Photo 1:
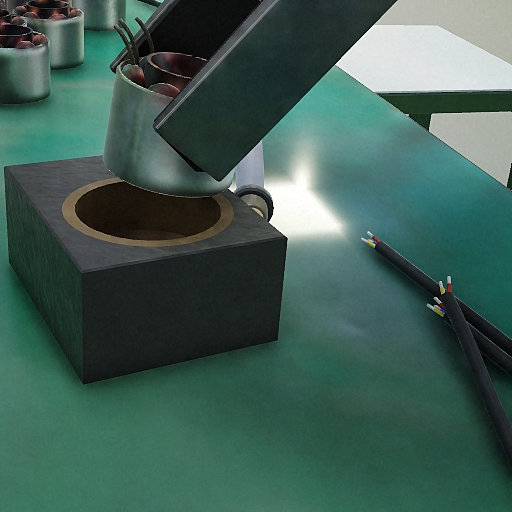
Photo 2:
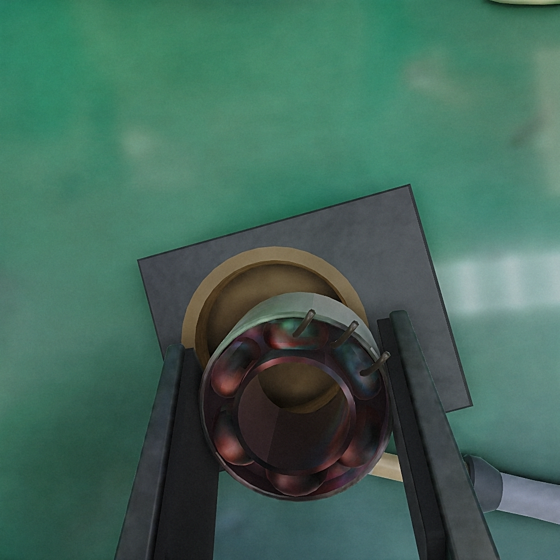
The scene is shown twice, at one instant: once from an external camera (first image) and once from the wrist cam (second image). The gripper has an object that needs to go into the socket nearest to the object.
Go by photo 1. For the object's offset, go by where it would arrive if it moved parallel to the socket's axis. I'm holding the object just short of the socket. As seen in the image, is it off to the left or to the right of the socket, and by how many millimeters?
To the right, 6.2 mm

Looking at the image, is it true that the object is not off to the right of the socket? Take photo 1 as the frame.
No

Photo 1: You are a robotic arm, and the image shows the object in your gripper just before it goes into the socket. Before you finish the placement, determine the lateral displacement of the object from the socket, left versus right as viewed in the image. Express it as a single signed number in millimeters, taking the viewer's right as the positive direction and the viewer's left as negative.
+6.2 mm

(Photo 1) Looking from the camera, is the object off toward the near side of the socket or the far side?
Far side

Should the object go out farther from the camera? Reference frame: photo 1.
No

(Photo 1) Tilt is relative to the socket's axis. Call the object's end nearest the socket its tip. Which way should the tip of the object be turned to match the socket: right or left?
Right
